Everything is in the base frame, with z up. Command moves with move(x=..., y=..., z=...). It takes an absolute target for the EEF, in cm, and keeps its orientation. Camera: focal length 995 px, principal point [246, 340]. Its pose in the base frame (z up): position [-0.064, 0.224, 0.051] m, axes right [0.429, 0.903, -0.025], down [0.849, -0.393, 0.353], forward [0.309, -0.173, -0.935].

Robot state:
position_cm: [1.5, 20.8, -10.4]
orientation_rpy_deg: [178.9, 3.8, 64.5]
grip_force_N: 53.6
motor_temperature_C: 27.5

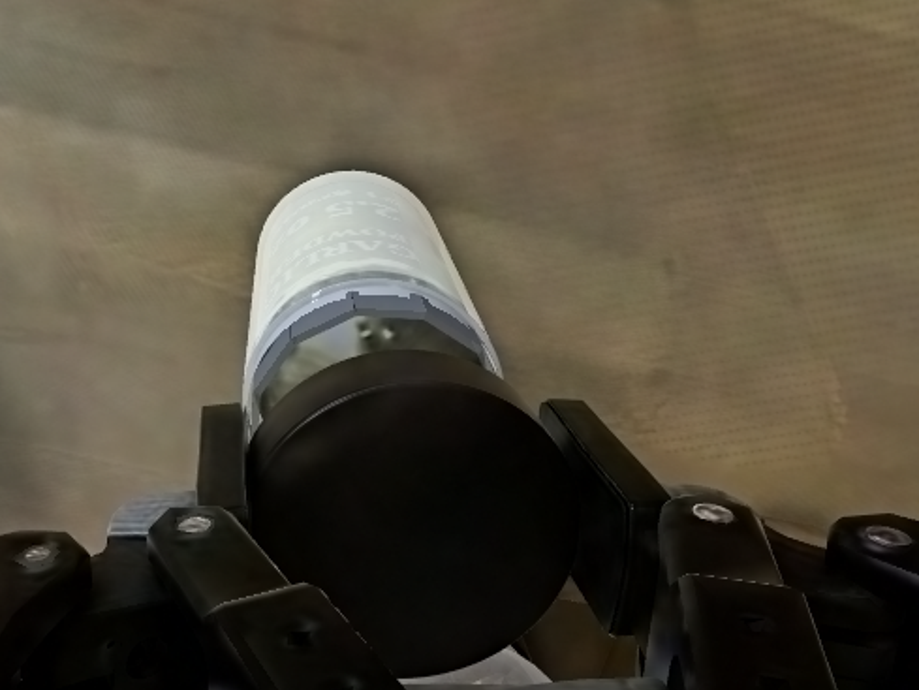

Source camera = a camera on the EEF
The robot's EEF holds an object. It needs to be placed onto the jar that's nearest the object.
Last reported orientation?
[178.9, 3.8, 64.5]
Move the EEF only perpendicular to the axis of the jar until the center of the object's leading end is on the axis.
move(x=1.1, y=20.8, z=-10.4)
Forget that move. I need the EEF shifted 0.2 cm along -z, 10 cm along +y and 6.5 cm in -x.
move(x=-5.0, y=30.8, z=-10.6)
